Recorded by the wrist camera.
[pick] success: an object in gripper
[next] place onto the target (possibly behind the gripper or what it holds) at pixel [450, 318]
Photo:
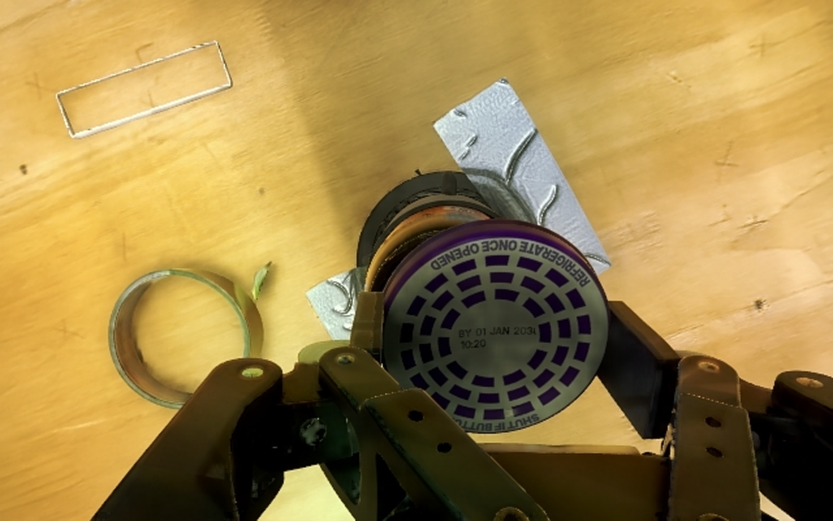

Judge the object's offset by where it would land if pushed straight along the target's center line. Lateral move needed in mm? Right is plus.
-11 mm

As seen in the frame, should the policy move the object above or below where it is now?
Below

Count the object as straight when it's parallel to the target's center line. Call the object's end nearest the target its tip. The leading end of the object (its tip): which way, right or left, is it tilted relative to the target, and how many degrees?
Left, 4°

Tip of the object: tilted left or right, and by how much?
Left by 4°

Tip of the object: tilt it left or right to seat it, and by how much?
Right by 4°

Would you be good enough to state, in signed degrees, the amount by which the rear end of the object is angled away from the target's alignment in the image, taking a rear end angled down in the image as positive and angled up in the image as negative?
+16°

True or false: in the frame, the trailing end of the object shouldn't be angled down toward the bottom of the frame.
True

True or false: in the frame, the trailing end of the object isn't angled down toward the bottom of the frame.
False
